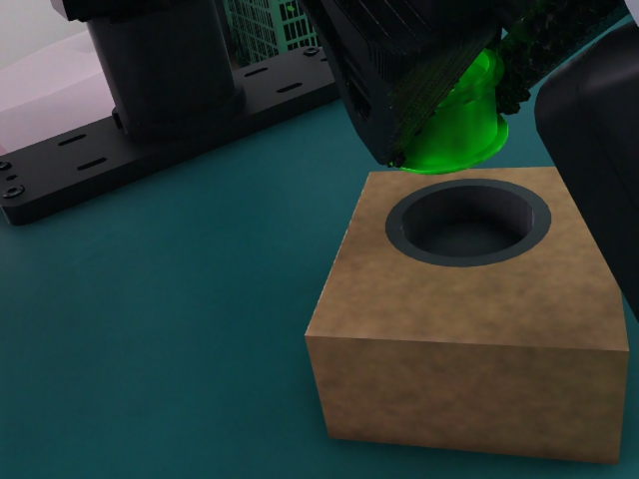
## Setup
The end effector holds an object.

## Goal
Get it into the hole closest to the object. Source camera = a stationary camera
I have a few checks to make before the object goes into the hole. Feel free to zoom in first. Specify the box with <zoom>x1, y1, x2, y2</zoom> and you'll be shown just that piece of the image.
<zoom>290, 20, 610, 340</zoom>
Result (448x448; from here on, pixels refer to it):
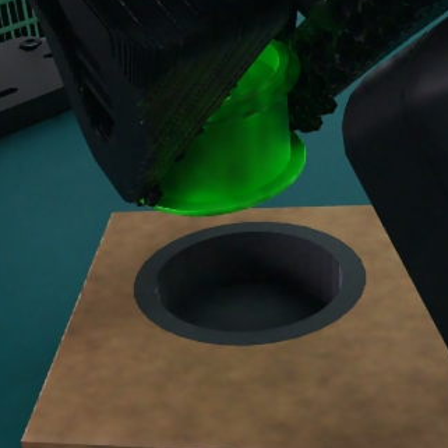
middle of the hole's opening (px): (246,278)
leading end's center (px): (214,171)
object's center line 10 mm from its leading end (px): (208,125)
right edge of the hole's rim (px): (342,270)
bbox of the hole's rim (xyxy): [154, 231, 342, 331]
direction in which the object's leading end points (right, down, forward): [0.22, 0.76, 0.61]
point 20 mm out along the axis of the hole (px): (240,187)
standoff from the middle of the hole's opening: 19.8 mm
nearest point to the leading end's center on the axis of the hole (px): (240,188)
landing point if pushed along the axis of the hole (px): (221,258)
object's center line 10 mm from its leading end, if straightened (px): (210,123)

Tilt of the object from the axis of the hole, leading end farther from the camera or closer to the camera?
farther

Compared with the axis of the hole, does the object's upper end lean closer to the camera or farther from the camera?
closer

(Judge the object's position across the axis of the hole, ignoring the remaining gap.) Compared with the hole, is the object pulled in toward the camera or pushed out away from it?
Pushed out

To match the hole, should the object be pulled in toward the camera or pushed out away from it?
Pulled in

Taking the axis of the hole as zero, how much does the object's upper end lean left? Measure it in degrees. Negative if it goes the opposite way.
2

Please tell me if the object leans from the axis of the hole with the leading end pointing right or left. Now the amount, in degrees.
right, 2 degrees
